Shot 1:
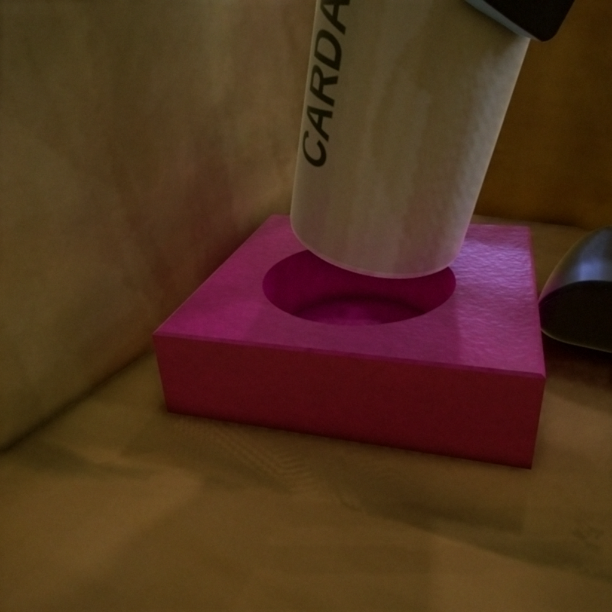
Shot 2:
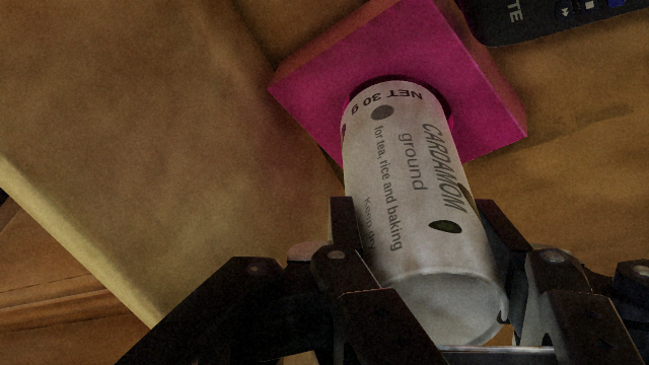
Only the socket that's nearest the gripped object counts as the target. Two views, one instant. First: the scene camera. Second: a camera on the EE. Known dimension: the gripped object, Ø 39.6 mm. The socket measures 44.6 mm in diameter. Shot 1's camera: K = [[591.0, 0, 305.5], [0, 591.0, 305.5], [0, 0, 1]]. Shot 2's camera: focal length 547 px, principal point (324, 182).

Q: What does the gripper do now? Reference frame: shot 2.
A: Tilt the gripped object's back end 13.0° left and 4.5° away from the camera, pivoting on its leading end. Shift the gripped object 5.8 mm away from the camera. Then push it straight in.
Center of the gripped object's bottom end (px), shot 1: (374, 232)
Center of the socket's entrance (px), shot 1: (357, 278)
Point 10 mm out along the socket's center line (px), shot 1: (357, 237)
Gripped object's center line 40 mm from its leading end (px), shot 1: (414, 51)
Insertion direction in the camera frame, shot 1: [0.05, 0.88, 0.46]
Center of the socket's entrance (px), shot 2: (396, 122)
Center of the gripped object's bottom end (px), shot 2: (391, 124)
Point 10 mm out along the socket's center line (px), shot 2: (393, 137)
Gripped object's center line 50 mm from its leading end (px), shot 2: (410, 214)
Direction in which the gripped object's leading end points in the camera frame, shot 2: [-0.02, -0.65, 0.76]
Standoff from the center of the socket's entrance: 9.5 mm
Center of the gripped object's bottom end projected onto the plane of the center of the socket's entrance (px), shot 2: (394, 110)
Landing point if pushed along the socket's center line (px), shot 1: (374, 269)
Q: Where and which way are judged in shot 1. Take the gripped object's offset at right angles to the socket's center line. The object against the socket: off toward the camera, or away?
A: away
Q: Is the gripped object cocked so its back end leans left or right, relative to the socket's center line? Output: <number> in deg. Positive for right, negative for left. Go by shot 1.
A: 11.0
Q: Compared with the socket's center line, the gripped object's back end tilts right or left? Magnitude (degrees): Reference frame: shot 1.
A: Right, 11.0°
